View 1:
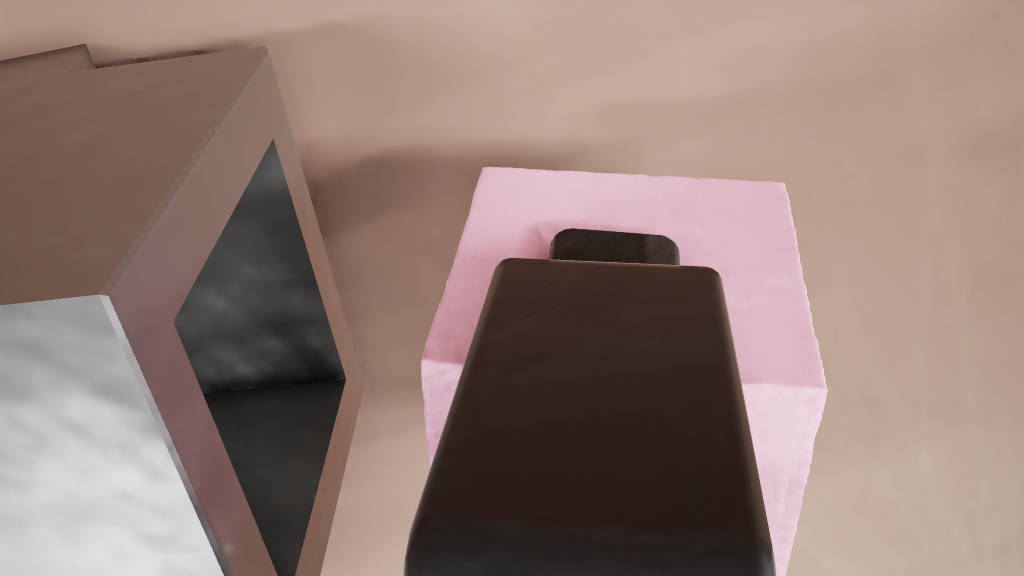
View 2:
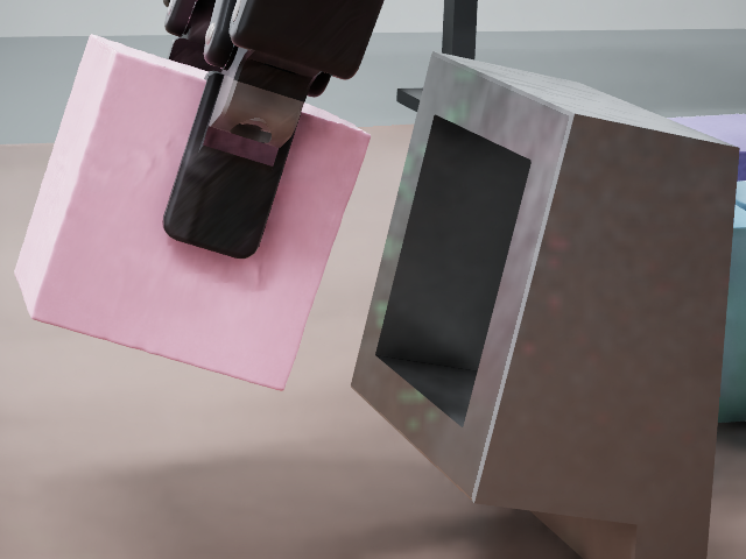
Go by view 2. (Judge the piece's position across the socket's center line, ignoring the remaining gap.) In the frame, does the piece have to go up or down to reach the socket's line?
It has to go up in the frame.

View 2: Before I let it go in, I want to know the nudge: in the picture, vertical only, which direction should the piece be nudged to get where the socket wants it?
Up

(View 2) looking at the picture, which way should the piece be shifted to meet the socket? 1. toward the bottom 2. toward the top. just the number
2

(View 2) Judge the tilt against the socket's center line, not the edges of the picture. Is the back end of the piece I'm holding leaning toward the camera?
No.

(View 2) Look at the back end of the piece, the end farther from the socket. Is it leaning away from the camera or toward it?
Away

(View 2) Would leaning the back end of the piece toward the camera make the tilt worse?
No

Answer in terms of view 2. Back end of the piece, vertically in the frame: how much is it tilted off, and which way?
7°, up

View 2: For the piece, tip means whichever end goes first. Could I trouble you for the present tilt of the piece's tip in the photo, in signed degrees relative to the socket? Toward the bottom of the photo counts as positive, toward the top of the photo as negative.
+7°

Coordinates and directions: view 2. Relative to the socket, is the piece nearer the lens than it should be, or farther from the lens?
Farther

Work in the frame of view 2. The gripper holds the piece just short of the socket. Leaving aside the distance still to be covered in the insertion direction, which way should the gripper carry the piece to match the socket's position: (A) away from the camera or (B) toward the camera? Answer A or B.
B
